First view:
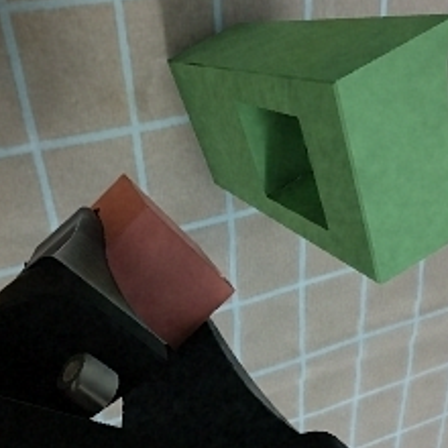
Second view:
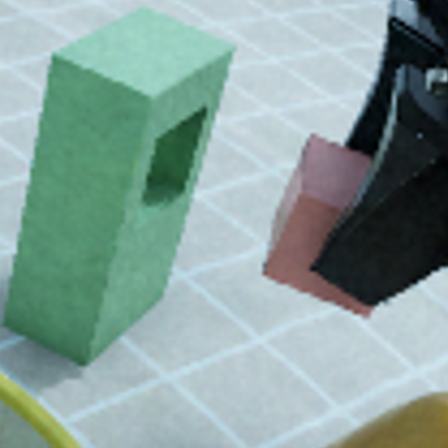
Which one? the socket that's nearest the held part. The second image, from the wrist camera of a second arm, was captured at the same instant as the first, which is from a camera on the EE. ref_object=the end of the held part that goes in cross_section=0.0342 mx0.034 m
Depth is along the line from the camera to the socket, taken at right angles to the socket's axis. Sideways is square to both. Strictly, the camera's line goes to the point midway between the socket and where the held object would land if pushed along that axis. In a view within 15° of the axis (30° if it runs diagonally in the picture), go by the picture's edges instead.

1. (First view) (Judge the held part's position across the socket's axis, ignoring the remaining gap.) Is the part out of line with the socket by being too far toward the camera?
Yes
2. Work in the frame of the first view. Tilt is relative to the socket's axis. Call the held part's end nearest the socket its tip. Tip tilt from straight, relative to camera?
12° toward the camera.
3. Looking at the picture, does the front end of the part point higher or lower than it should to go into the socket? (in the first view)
higher
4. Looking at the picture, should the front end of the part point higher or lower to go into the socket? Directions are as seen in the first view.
lower
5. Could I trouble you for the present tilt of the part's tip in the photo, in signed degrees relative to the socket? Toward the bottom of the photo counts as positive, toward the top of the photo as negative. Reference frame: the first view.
-15°
